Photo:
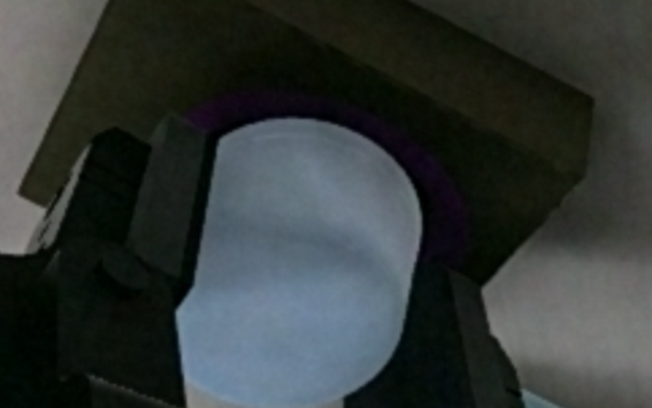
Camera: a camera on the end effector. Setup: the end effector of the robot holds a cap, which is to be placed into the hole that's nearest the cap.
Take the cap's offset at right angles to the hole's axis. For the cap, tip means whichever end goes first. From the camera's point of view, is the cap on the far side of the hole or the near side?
The near side
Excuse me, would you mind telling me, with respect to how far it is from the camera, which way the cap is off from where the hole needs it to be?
Too near the camera
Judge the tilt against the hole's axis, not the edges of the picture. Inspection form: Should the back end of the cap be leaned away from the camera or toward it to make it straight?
The back end should be leaned 12° away from the camera.
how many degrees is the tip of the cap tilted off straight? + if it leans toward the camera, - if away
-12°
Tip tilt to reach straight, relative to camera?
12° toward the camera.
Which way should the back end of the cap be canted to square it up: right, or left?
It should be canted left.
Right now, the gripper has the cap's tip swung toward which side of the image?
Left
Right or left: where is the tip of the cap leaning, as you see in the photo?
left
